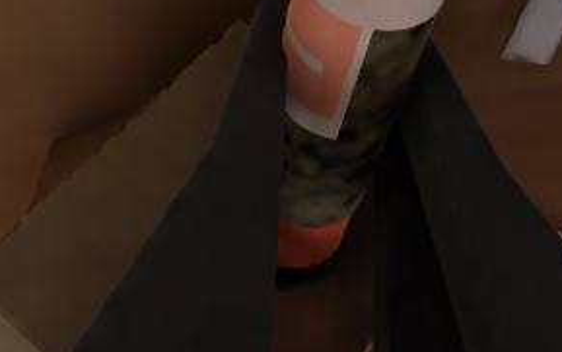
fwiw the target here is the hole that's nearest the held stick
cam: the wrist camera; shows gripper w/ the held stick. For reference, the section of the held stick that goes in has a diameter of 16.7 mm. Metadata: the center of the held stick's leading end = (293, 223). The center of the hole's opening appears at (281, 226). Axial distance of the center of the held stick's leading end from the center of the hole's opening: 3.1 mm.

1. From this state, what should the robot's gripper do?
Tilt the held stick's tail end 4° towards the camera, pivoting on its leading end. Move the held stick 1.8 mm left. Then guide it straight in.
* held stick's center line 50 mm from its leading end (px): (354, 34)
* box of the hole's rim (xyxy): [221, 171, 340, 285]
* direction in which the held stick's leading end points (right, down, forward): [-0.19, 0.70, 0.69]
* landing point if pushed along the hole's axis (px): (290, 230)
